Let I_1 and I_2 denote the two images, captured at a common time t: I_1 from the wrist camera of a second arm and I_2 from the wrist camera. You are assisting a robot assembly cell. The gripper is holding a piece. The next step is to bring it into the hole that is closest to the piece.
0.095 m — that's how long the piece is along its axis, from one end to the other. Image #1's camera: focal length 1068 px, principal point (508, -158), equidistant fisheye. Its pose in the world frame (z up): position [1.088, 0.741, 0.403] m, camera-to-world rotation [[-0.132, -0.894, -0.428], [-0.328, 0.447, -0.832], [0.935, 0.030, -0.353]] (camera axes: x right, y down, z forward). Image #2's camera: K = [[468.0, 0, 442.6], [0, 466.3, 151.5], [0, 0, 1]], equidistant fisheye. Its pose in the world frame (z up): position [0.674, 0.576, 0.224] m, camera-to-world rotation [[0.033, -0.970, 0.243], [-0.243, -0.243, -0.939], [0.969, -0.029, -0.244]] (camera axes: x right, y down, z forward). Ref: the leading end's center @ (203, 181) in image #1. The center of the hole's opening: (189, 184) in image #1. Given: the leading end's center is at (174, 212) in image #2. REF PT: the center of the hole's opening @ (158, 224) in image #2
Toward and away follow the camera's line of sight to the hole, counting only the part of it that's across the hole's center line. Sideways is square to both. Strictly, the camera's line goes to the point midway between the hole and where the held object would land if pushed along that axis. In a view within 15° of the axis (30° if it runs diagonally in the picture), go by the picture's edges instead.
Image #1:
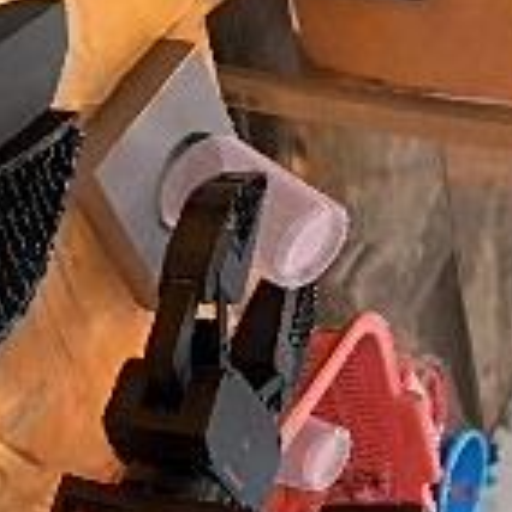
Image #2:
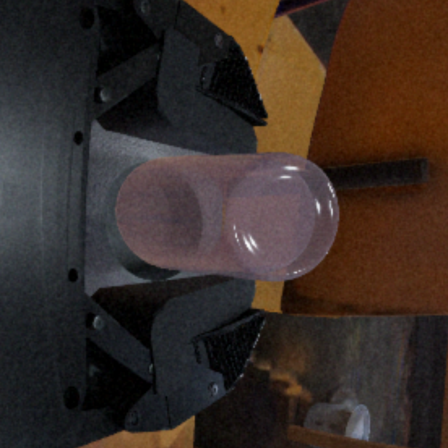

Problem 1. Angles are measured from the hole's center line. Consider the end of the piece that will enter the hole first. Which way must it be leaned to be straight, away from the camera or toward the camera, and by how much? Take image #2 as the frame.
Toward the camera, 17°
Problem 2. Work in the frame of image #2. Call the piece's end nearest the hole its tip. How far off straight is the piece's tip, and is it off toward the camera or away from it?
17°, away from the camera
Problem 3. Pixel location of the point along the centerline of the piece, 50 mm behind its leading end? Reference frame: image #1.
(260, 216)
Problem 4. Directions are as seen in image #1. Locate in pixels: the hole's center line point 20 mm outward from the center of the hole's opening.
(217, 190)
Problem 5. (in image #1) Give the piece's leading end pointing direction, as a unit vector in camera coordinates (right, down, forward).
[-0.80, -0.19, 0.56]
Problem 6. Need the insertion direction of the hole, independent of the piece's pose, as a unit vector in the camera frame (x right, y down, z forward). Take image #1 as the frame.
[-0.94, -0.03, 0.35]
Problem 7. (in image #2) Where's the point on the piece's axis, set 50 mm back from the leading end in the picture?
(225, 216)
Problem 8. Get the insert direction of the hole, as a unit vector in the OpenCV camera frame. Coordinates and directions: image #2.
[-0.97, 0.03, 0.24]
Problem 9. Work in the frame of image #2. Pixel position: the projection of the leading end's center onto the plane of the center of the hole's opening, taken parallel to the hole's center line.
(158, 211)
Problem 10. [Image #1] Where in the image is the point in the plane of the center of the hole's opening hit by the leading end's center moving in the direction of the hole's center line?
(185, 177)
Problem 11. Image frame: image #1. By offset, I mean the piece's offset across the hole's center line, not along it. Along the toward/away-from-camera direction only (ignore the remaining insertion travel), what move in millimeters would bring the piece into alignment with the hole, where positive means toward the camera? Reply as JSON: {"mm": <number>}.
{"mm": -5}
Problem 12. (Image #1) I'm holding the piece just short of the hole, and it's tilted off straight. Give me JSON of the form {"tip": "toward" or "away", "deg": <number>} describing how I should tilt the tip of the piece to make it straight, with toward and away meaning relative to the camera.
{"tip": "toward", "deg": 10}
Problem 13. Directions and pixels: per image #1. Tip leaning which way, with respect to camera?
Away from the camera.
